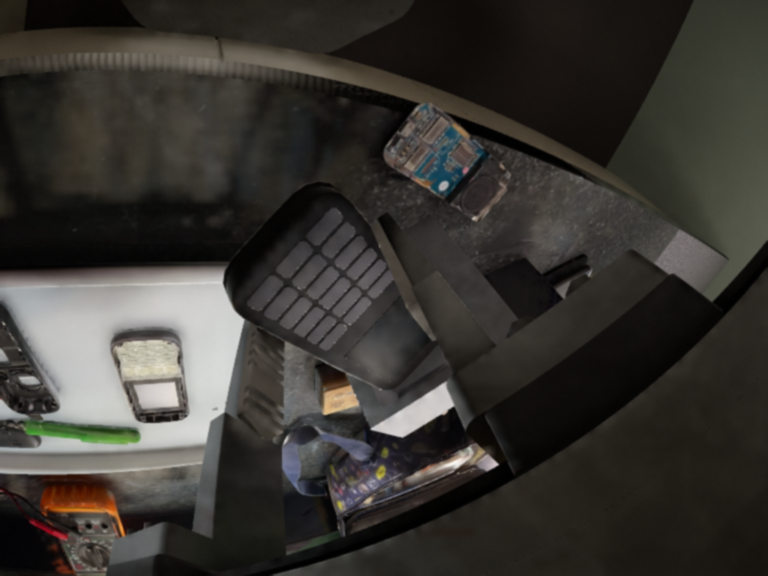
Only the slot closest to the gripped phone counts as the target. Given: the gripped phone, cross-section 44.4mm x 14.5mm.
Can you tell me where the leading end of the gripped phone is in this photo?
[414, 353]
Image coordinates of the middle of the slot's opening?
[414, 369]
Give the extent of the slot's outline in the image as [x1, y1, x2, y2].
[368, 328, 464, 408]
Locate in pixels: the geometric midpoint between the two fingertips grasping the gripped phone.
[322, 281]
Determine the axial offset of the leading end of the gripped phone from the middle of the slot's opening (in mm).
2.7
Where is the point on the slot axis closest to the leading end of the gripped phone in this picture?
[412, 367]
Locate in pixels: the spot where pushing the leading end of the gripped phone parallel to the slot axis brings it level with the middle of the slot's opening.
[416, 355]
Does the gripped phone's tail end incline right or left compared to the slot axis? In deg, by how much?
1° left
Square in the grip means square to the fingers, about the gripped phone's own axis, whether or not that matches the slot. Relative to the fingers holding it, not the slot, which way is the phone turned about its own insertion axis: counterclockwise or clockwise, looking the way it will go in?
Counterclockwise
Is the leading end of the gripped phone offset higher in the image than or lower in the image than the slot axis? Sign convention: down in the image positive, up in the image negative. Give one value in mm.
-7.0
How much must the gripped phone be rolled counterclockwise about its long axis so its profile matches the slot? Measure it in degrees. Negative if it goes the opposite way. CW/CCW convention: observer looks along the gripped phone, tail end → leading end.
-13
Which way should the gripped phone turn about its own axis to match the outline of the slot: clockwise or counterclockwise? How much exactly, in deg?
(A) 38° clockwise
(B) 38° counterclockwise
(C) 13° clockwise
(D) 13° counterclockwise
C
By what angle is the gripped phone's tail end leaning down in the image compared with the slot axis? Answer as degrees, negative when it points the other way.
0
